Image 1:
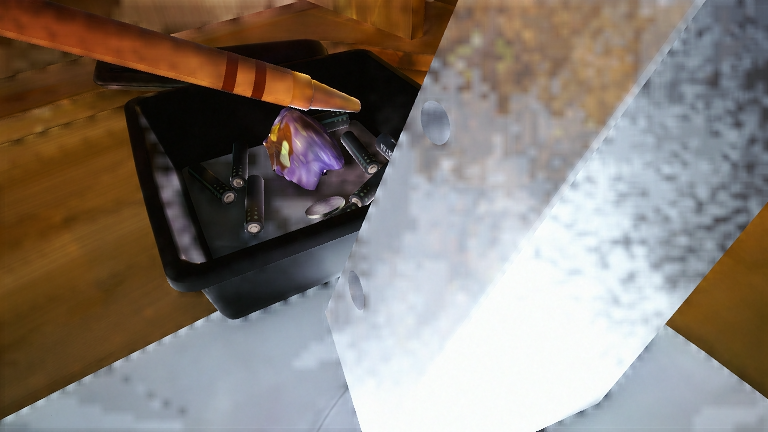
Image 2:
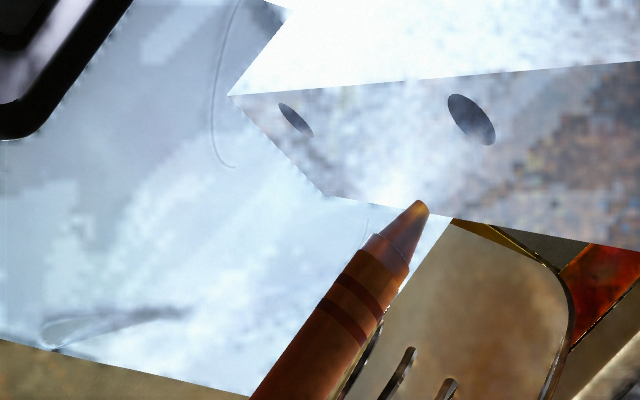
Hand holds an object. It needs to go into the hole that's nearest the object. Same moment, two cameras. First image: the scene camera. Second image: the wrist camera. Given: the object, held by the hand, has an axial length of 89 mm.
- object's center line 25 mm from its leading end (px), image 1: [231, 72]
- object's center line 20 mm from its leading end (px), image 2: [360, 297]
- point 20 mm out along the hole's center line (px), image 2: [420, 205]
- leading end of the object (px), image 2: [423, 206]
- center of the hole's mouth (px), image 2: [471, 120]
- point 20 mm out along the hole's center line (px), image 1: [355, 106]
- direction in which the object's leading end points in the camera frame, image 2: [0.58, -0.73, 0.36]
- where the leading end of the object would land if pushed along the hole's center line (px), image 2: [474, 122]

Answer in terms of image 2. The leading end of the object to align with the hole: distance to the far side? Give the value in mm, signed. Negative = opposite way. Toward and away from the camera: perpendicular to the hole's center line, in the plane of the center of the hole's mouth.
0

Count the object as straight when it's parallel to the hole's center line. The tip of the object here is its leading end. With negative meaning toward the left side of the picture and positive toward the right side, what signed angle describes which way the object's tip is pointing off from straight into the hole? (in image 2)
+3°
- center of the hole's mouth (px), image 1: [434, 122]
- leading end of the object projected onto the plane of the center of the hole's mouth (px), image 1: [436, 121]
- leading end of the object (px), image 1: [358, 106]

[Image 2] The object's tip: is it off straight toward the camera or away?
Away, by 5°.

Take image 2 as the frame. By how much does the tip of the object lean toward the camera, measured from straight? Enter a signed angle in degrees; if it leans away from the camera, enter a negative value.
-5°
